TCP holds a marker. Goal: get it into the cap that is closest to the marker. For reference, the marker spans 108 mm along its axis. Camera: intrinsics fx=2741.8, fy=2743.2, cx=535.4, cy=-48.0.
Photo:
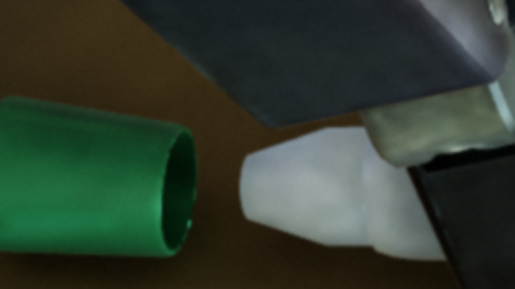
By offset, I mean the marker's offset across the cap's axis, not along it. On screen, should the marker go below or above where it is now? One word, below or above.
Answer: below

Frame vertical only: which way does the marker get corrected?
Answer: Toward the bottom

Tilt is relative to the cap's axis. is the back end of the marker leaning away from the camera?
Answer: no

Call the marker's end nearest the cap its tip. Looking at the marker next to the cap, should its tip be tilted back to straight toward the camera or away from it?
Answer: Its tip should be tilted back toward the camera.

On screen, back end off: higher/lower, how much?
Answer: Higher, 6°

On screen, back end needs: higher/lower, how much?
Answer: Lower, 6°

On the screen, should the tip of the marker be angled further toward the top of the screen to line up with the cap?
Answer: Yes

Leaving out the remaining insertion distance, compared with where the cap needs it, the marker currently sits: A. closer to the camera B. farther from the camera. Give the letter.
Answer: B

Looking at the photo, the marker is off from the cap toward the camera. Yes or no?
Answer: No

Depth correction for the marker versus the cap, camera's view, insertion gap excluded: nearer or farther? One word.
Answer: nearer
